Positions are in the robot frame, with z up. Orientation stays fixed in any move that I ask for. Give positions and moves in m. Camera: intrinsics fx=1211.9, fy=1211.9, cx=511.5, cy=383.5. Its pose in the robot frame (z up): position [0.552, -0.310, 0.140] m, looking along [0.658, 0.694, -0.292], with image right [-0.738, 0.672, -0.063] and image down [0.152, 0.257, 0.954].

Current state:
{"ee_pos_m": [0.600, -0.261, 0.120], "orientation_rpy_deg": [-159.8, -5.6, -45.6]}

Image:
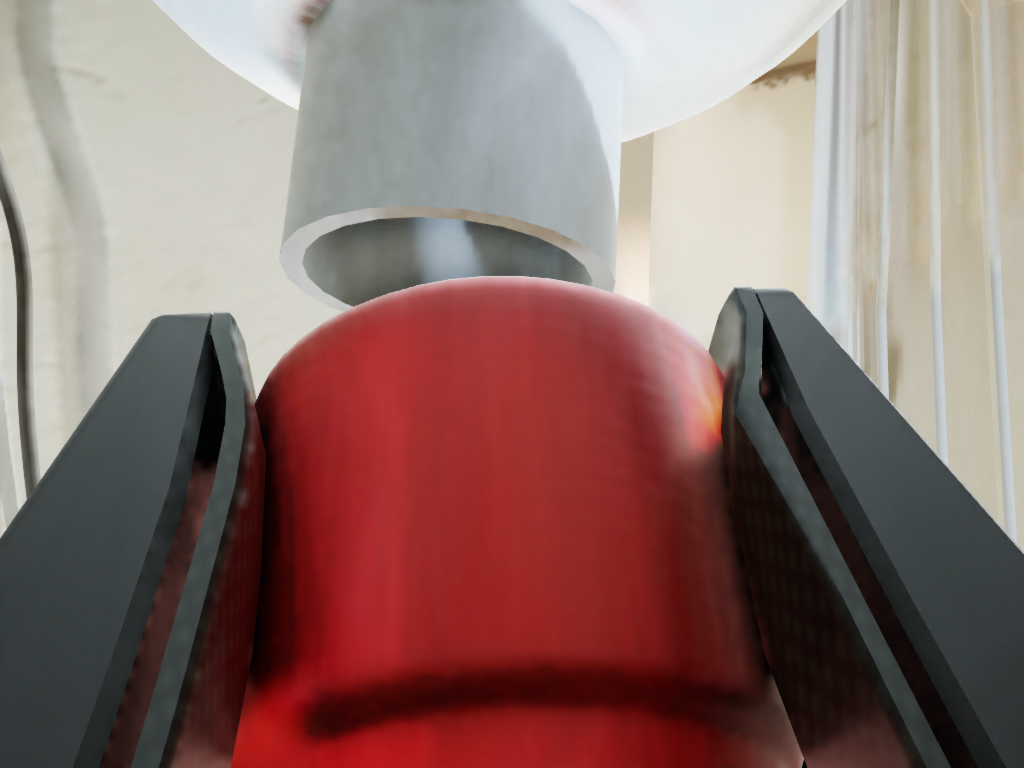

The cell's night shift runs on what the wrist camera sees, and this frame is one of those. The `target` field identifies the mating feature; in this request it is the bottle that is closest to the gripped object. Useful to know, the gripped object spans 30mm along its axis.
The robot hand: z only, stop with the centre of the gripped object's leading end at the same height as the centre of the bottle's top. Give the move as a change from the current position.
[0.000, 0.000, -0.011]

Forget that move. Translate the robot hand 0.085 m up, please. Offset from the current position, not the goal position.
[0.000, 0.000, 0.085]

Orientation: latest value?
[-159.8, -5.6, -45.6]
